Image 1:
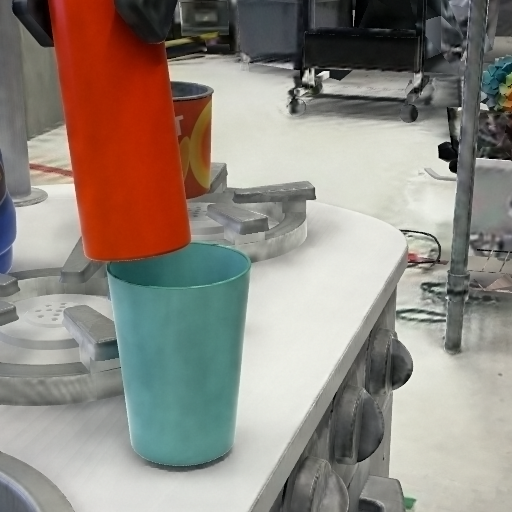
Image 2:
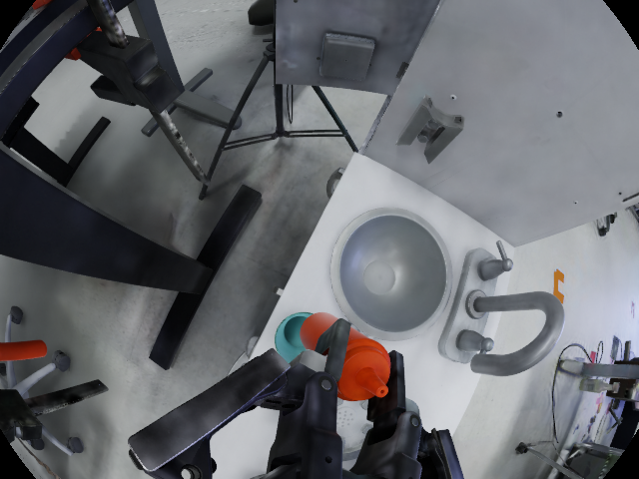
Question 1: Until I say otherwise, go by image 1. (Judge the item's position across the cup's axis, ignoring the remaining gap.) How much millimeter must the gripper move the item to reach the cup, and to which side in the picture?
13.2 mm to the right
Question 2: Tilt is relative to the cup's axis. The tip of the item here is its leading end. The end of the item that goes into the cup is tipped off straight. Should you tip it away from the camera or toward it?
away
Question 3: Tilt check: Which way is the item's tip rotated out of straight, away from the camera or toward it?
The tip is rotated 7° toward the camera.
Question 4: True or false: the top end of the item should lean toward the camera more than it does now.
True
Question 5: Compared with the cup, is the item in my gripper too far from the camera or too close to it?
It's too close to the camera.
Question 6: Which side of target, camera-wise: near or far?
Near.
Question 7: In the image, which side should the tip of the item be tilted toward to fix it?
Left
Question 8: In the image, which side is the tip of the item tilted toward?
Right
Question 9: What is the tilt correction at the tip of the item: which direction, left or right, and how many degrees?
Left, 6°
